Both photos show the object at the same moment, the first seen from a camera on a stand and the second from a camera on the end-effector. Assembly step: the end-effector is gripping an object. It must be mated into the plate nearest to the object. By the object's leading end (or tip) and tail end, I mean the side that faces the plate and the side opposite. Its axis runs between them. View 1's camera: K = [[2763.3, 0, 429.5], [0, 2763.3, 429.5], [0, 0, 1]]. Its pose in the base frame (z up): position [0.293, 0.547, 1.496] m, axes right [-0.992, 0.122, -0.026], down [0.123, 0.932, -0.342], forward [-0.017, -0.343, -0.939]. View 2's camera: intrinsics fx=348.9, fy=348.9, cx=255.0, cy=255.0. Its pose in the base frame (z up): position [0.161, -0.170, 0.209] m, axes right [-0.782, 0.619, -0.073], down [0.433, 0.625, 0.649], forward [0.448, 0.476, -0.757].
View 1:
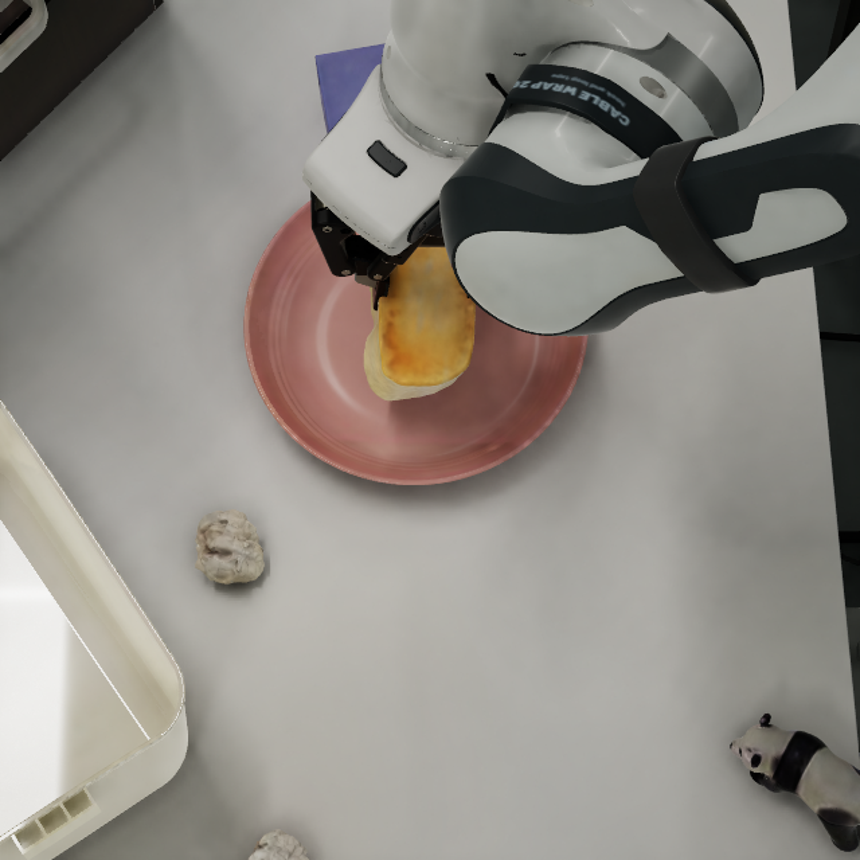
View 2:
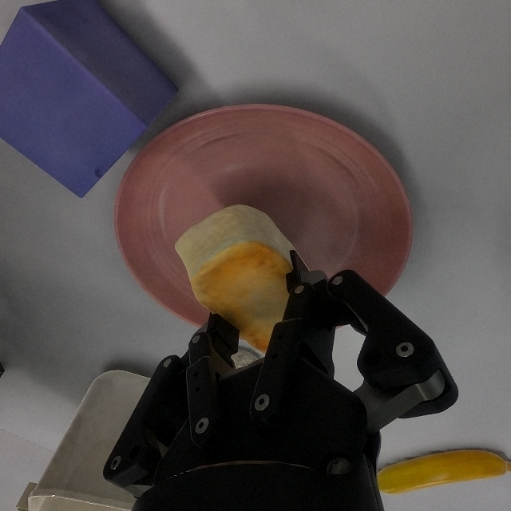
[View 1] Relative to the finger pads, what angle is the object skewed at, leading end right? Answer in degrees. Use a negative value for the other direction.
-2.1

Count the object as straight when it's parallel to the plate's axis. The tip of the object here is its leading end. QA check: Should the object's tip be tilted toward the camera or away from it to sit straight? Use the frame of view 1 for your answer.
The tip should be tilted 9.1° toward the camera.

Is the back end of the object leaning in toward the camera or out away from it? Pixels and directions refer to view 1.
toward

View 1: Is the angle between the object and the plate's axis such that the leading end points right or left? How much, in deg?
Left, 9.2°

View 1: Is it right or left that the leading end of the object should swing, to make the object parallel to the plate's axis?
Right

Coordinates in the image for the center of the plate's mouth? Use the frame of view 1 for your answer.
(415, 321)

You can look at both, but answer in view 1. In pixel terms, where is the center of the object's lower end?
(415, 308)

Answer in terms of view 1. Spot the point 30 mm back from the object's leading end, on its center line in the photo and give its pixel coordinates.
(422, 295)

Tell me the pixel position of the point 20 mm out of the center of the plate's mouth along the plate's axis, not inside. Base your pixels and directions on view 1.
(414, 307)

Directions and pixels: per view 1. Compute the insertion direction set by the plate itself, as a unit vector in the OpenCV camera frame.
[0.03, 0.34, 0.94]

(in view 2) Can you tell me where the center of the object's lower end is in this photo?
(257, 270)

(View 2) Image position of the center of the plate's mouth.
(259, 255)

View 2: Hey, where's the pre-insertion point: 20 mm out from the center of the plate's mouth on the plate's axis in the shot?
(257, 275)

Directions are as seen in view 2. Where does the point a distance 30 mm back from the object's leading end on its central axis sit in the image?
(265, 306)

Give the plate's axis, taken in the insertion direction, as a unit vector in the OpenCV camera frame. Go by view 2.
[0.07, -0.65, 0.76]

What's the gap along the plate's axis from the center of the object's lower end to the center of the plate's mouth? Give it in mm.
16.2 mm

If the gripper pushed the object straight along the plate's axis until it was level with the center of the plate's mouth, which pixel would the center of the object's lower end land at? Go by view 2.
(258, 254)

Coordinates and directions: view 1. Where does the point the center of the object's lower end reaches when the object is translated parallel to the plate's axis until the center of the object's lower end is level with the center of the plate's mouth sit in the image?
(416, 319)
